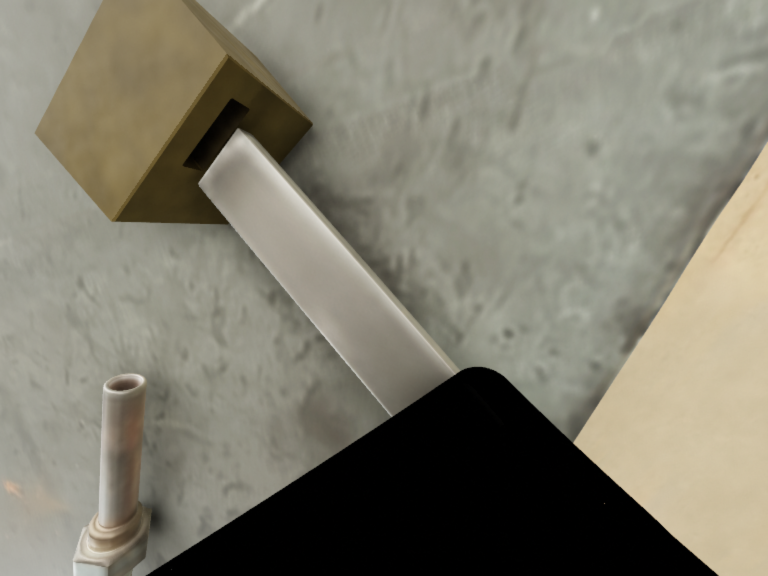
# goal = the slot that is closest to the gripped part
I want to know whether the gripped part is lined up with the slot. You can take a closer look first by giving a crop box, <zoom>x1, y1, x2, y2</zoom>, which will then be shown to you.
<zoom>80, 60, 410, 390</zoom>
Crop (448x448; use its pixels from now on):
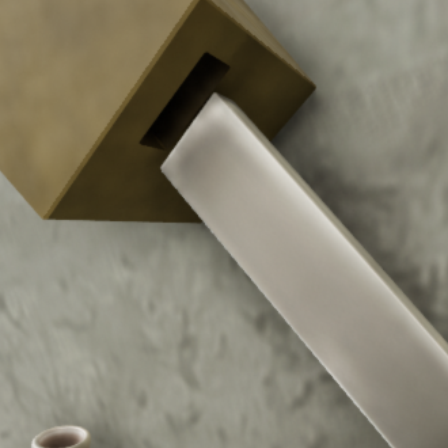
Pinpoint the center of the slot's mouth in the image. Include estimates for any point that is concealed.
[184, 105]
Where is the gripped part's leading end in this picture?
[194, 133]
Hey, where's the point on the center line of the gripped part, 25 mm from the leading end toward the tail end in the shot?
[277, 229]
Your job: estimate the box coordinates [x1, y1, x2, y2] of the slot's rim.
[137, 51, 231, 150]
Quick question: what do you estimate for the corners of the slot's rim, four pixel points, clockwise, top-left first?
[205, 51], [231, 66], [167, 150], [137, 143]
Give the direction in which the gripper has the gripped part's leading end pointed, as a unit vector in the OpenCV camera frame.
[-0.66, -0.75, 0.05]
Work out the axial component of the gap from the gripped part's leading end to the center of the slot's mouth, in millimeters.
2.0
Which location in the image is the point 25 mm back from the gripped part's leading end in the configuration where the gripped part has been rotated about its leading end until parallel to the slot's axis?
[279, 232]
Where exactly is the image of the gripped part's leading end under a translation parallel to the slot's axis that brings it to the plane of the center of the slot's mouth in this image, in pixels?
[188, 125]
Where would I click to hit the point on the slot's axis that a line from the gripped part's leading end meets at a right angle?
[191, 113]
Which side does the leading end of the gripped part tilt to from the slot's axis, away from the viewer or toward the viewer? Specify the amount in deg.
3.8 deg away
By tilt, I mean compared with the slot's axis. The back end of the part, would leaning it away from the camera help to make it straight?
Yes
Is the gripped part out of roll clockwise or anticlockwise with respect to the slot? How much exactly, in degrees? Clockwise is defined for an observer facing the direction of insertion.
0.5 deg anticlockwise
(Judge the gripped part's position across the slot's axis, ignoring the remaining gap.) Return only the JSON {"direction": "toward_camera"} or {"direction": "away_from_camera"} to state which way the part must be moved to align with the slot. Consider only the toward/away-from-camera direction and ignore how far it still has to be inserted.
{"direction": "toward_camera"}
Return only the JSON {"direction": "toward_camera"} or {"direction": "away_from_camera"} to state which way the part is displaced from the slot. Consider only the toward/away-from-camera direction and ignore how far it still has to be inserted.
{"direction": "away_from_camera"}
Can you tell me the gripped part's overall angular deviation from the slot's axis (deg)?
3.8
